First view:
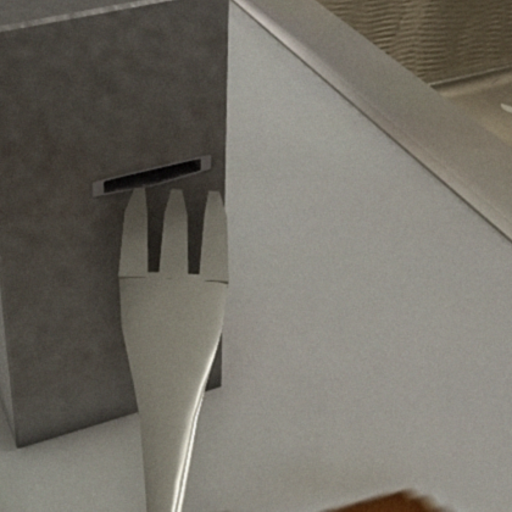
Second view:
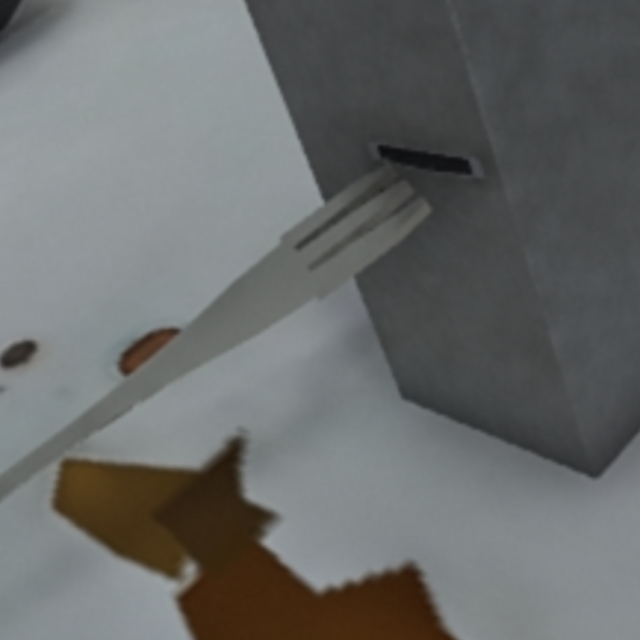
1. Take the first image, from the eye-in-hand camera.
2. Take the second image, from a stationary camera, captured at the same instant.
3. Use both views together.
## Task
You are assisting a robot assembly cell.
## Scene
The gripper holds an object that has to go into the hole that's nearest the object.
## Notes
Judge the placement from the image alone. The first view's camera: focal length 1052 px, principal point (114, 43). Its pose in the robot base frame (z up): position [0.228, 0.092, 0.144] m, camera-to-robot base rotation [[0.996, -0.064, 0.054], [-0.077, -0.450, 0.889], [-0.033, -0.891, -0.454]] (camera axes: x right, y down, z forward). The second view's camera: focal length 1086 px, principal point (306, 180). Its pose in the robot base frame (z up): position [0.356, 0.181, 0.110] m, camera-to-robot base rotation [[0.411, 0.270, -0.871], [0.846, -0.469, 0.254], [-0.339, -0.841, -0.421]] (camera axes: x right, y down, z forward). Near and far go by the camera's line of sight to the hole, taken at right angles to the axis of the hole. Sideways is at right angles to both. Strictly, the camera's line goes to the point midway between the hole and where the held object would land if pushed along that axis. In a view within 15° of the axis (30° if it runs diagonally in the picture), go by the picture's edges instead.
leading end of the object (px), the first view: (176, 192)
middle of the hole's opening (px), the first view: (152, 176)
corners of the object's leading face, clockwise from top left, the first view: (132, 187), (221, 191), (221, 197), (132, 193)
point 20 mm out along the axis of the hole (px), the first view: (206, 250)
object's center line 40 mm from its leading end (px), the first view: (167, 428)
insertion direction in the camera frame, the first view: [-0.35, -0.42, 0.84]
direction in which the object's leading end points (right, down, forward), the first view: [0.07, -0.63, 0.77]
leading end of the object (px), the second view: (409, 185)
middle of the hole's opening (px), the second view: (423, 160)
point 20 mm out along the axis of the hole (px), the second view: (313, 248)
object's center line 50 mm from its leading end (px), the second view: (78, 426)
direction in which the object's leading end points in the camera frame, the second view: [0.81, -0.58, 0.02]
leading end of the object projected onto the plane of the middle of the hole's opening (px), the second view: (435, 164)
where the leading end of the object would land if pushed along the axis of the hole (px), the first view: (164, 175)
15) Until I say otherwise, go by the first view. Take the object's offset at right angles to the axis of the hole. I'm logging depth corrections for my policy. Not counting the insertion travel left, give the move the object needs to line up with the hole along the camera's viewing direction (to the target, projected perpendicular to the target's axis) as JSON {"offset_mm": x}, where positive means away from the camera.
{"offset_mm": -1}
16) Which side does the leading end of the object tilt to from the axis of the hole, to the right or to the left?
right
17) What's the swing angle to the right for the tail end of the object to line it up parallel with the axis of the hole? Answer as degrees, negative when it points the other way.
27
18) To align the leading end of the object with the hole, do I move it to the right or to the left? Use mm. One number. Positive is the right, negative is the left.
-2
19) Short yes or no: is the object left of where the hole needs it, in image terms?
No
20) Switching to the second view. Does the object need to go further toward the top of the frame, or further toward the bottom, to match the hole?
Further toward the top
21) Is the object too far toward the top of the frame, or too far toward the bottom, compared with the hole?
Too far toward the bottom
